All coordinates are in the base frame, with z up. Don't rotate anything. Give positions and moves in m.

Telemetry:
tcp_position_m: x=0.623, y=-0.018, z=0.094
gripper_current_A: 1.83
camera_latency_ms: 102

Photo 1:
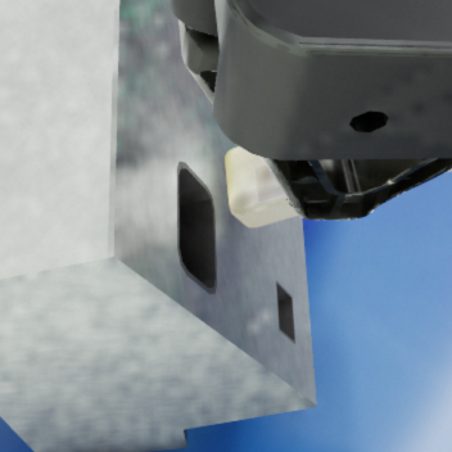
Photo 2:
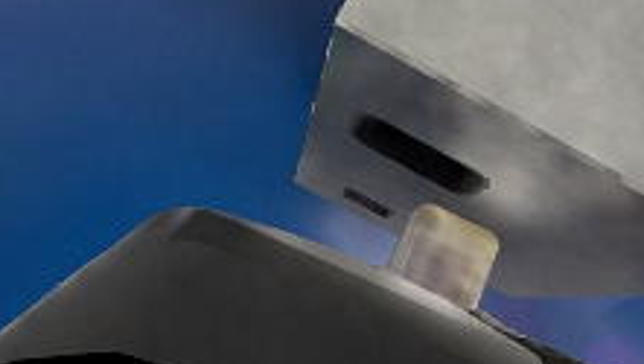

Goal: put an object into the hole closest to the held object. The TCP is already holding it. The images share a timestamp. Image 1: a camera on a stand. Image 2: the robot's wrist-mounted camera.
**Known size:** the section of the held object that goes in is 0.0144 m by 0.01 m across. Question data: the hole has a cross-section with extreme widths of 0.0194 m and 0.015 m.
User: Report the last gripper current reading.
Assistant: 1.83 A
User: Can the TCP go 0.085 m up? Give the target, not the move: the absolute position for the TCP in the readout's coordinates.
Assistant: x=0.623, y=-0.018, z=0.179
